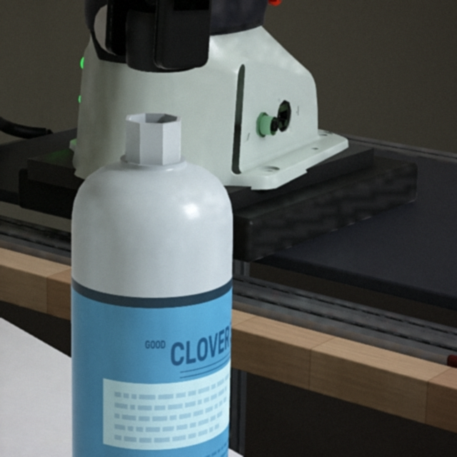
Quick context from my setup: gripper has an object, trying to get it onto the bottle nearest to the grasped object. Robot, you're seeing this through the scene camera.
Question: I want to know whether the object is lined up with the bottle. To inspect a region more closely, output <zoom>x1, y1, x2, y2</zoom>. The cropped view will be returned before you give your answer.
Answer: <zoom>100, 30, 220, 150</zoom>
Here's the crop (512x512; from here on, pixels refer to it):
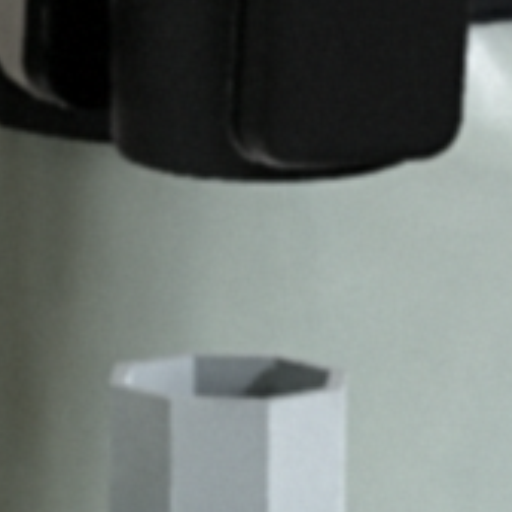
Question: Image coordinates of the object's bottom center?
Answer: [267, 153]
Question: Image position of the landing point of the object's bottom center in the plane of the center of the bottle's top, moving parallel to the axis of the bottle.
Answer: [264, 385]
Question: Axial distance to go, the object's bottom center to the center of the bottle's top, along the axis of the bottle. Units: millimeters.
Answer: 21.1 mm
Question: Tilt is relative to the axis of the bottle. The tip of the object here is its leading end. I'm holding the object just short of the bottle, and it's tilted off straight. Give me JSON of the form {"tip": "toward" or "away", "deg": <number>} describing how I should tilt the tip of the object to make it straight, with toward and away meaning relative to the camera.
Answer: {"tip": "toward", "deg": 1.7}
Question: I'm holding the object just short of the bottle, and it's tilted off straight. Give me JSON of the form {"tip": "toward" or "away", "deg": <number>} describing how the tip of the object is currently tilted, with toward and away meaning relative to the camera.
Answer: {"tip": "away", "deg": 1.7}
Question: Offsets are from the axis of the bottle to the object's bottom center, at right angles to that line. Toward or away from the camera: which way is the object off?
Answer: Toward the camera
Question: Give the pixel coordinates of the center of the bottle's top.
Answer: [228, 376]
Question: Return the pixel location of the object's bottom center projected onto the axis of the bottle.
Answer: [230, 146]
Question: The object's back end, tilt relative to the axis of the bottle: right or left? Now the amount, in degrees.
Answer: Left, 0.6°
